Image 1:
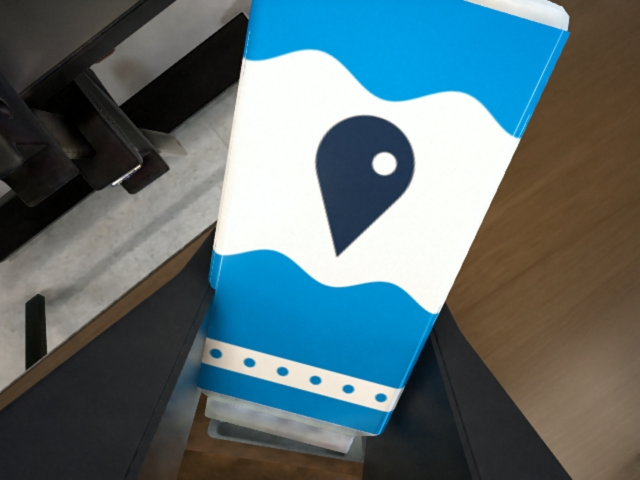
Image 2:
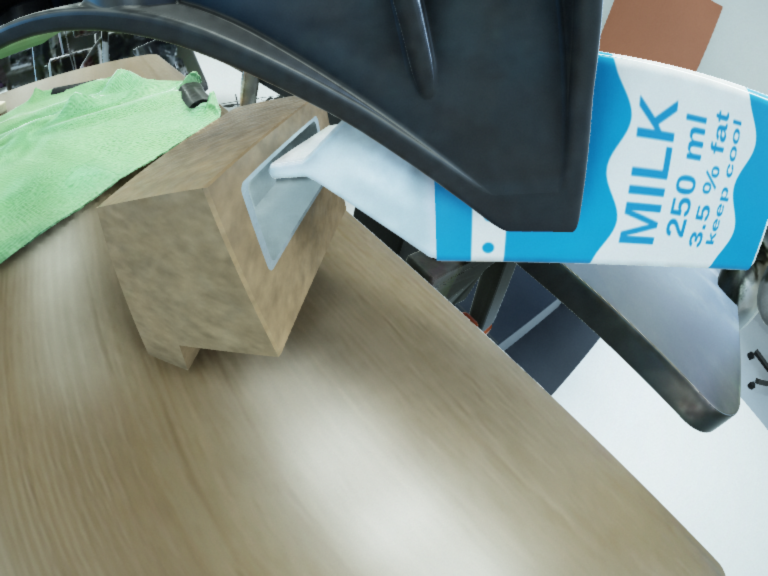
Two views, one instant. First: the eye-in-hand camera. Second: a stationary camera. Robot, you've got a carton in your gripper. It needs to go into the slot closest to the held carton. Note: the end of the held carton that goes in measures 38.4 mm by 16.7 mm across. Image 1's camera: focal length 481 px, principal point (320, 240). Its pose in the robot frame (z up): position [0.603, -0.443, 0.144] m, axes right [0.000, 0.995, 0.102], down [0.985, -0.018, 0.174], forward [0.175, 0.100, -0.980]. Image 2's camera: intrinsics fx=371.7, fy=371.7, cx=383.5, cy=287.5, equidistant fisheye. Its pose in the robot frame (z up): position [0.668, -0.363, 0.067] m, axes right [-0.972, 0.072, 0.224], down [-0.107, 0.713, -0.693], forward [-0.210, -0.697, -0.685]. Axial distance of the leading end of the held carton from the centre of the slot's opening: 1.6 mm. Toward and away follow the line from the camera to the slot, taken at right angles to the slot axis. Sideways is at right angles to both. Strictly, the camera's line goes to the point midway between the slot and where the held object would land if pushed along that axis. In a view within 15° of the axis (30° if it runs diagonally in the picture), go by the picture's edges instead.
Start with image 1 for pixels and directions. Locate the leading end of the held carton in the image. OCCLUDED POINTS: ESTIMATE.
(276, 433)
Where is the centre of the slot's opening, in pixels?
(292, 419)
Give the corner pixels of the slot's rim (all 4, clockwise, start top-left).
(226, 383), (358, 406), (364, 459), (215, 436)
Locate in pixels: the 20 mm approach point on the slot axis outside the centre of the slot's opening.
(310, 367)
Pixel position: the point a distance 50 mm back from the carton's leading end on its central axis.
(323, 274)
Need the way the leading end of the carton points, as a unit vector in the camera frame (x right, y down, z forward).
[-0.24, 0.85, 0.47]
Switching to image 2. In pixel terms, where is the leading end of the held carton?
(302, 147)
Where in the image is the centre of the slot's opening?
(295, 180)
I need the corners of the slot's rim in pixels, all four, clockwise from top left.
(245, 185), (314, 118), (327, 177), (273, 263)
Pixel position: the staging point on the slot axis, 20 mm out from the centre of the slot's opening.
(381, 174)
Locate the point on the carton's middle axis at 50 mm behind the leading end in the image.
(528, 139)
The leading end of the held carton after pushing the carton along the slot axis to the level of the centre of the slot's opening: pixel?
(296, 147)
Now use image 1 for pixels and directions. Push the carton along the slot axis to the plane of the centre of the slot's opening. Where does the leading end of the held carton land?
(275, 437)
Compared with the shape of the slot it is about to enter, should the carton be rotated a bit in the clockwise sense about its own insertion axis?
No
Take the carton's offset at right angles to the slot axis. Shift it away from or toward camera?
Away
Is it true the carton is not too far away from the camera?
Yes
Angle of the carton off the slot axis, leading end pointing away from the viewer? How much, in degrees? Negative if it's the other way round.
0
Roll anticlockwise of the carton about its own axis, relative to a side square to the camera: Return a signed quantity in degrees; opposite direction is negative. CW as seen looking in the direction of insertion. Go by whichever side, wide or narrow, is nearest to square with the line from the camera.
4
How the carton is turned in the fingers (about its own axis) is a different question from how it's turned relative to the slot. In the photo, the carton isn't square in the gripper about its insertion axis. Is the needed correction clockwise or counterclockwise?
Counterclockwise
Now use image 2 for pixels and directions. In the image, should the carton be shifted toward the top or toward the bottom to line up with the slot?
Toward the bottom
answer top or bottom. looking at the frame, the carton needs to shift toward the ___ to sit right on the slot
bottom
